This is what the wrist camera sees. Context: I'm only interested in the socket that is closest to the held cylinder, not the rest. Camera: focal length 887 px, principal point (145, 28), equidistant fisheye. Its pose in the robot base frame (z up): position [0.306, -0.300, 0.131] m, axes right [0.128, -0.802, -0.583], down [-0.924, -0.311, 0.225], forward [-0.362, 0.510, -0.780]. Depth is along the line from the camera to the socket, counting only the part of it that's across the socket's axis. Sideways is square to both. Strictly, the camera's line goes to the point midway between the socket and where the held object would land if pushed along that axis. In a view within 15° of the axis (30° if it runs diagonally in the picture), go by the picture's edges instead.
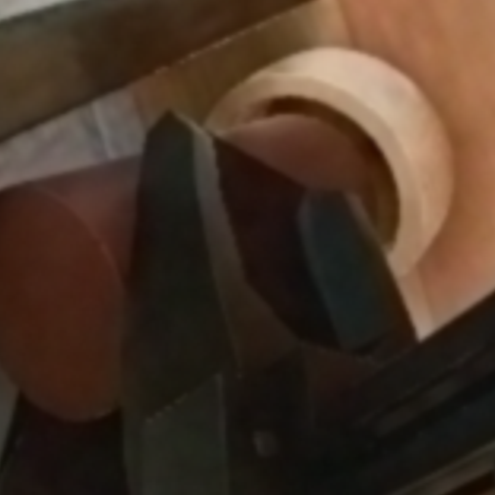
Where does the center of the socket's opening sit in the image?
(301, 197)

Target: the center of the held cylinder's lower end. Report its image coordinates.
(299, 203)

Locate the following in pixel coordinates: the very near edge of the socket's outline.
(370, 137)

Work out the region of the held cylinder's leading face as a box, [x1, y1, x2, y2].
[227, 113, 379, 289]

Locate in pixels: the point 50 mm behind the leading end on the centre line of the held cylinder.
(45, 304)

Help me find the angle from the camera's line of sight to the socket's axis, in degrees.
35.6°

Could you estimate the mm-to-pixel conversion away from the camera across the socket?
5.2

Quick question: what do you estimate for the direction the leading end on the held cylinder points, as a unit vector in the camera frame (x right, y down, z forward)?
[0.67, -0.08, 0.73]

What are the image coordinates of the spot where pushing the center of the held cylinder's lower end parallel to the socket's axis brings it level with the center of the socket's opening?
(316, 188)

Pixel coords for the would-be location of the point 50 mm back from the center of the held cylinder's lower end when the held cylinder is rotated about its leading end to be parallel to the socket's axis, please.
(87, 376)

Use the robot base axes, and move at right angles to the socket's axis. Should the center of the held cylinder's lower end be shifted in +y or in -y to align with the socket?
+y

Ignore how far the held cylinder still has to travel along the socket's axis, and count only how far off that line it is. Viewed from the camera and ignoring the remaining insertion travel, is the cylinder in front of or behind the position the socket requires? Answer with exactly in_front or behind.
in_front

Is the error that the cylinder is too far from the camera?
No

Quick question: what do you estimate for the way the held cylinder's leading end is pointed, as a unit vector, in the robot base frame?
[-0.11, -0.14, -0.98]

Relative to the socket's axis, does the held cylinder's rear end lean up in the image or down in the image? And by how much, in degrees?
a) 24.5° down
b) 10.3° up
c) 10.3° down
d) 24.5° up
b

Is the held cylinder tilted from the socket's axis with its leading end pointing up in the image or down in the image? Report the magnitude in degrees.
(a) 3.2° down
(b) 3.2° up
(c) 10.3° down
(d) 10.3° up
c

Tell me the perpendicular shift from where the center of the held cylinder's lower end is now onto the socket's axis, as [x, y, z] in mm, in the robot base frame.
[-2.6, 2.1, 0.0]

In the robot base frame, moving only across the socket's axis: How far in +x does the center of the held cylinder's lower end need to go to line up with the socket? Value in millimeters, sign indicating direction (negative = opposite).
-2.6

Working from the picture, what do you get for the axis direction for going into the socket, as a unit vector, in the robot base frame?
[0.00, 0.00, -1.00]

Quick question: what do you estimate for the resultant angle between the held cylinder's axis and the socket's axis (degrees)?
10.4°
